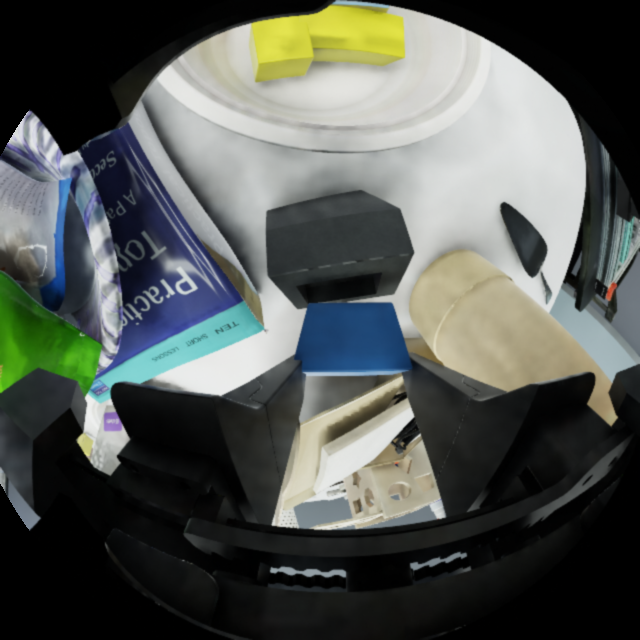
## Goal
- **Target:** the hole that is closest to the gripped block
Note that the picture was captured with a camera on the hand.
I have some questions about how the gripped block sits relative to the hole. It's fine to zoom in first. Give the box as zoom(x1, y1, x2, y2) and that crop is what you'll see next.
zoom(250, 230, 420, 400)
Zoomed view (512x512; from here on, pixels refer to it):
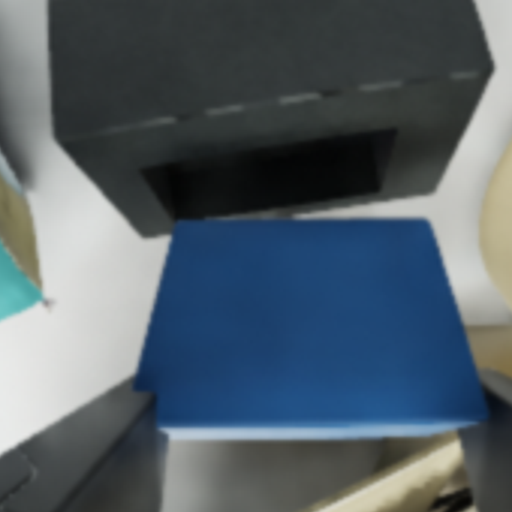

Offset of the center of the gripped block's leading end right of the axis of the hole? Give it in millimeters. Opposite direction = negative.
+2

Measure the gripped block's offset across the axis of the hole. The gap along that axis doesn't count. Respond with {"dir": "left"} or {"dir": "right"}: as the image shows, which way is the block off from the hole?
{"dir": "right"}

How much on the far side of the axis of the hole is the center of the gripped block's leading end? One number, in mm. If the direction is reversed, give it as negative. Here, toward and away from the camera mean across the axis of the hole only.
-11

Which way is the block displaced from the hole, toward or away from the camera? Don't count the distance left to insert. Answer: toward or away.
toward

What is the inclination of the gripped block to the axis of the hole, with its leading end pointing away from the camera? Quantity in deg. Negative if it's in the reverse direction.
+3.9

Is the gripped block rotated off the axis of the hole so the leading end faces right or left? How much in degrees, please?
right, 6.9°

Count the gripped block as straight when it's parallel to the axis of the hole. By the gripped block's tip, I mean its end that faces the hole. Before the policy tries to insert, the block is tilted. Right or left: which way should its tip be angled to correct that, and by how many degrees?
Left, 6.9 degrees

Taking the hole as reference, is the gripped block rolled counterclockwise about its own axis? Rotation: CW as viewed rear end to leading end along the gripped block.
no

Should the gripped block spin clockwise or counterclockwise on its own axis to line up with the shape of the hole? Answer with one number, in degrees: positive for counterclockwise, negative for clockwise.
+5.0
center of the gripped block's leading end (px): [297, 251]
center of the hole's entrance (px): [273, 181]
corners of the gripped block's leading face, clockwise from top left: [172, 218], [432, 215], [390, 277], [190, 280]
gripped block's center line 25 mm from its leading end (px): [300, 409]
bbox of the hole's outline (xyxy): [137, 127, 398, 225]
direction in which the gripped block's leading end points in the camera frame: [0.00, -0.96, 0.27]
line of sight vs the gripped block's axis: 72.9°
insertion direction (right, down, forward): [-0.13, -0.97, 0.22]
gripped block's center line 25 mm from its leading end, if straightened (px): [320, 408]
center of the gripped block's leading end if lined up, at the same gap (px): [287, 268]
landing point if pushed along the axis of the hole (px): [281, 157]
